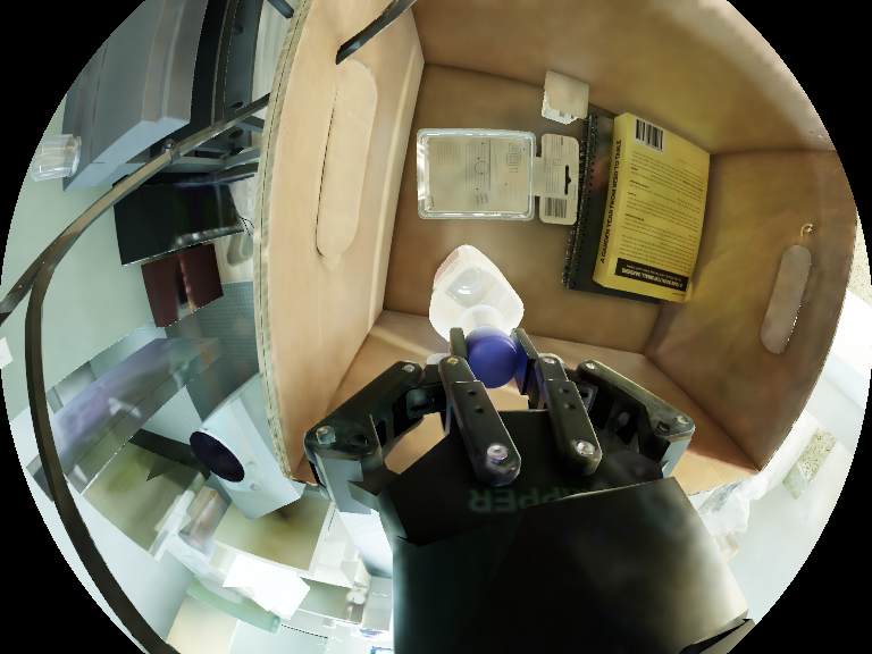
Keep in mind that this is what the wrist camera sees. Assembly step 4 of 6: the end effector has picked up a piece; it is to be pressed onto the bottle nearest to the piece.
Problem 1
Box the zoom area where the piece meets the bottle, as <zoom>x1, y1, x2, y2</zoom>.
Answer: <zoom>430, 290, 550, 410</zoom>
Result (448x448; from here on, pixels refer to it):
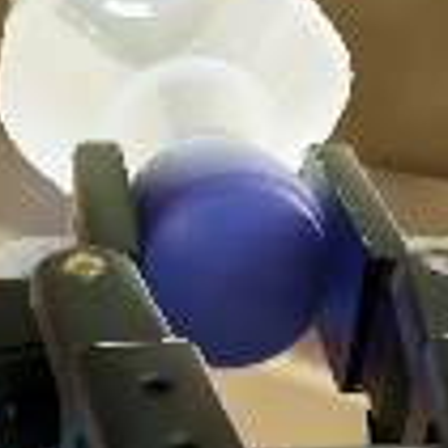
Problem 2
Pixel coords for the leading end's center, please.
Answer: [209, 227]
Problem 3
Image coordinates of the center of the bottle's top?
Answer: [202, 192]
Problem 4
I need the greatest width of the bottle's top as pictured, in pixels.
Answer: 143
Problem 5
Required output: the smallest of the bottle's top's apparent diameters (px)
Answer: 125
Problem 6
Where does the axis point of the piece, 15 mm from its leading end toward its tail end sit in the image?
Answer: [225, 261]
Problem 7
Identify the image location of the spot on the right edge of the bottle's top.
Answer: [271, 174]
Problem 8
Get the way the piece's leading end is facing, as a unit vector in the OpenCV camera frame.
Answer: [0.01, -0.23, 0.97]
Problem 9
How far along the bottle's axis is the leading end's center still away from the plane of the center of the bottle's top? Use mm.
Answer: 13.9 mm
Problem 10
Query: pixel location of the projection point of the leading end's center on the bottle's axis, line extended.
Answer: [212, 231]
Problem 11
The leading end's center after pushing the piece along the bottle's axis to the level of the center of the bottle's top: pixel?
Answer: [199, 188]
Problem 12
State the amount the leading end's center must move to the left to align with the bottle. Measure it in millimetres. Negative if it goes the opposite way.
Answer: -0.3
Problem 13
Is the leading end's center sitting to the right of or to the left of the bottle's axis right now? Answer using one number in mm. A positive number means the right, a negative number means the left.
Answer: -0.3
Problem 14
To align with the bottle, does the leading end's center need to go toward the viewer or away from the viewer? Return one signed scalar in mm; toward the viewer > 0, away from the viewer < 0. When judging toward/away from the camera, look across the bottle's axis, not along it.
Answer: -0.7
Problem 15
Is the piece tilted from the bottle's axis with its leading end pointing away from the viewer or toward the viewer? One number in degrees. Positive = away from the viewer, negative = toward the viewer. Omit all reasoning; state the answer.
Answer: 8.7
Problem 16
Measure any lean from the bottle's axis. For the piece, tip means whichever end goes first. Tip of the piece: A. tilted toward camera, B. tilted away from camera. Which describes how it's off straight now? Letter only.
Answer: B
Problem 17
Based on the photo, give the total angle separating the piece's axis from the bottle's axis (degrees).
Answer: 9.5
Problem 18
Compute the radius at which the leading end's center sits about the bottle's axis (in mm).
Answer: 0.8
